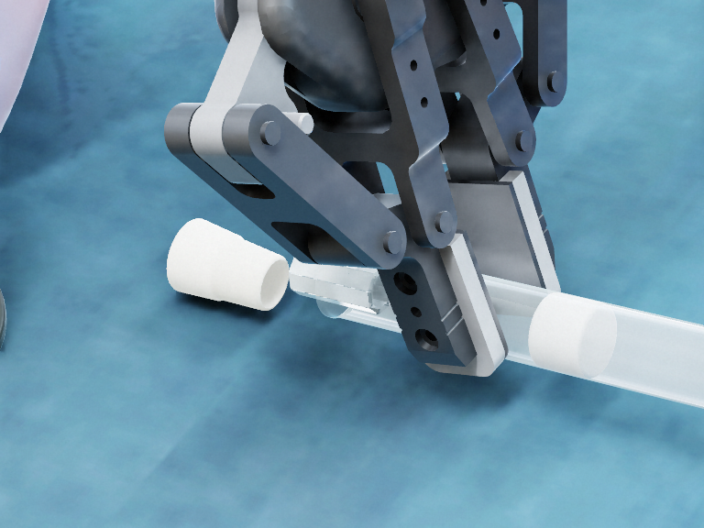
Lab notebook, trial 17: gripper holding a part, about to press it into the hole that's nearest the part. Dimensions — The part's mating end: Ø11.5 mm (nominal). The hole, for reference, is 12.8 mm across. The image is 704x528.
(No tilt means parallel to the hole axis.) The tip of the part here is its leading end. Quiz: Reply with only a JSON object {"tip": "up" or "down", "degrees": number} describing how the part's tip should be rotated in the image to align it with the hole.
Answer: {"tip": "up", "degrees": 4}
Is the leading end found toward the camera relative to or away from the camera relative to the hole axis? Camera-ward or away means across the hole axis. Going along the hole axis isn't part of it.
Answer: away
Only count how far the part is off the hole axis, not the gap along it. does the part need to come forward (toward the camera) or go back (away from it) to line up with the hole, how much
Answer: forward, 4 mm
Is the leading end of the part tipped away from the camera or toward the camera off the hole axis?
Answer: away
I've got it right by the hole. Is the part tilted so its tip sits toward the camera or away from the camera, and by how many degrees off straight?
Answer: Tip away from the camera, 7°
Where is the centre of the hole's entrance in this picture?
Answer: (274, 284)
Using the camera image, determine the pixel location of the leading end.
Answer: (302, 271)
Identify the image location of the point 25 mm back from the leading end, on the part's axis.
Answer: (383, 290)
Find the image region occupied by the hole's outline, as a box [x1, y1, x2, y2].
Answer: [260, 259, 288, 308]
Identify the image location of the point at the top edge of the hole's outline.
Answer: (282, 259)
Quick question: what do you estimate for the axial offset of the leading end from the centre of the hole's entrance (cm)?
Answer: 0.5 cm
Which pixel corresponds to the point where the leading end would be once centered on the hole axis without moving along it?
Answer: (289, 289)
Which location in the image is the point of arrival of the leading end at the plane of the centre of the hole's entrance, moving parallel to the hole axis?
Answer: (287, 265)
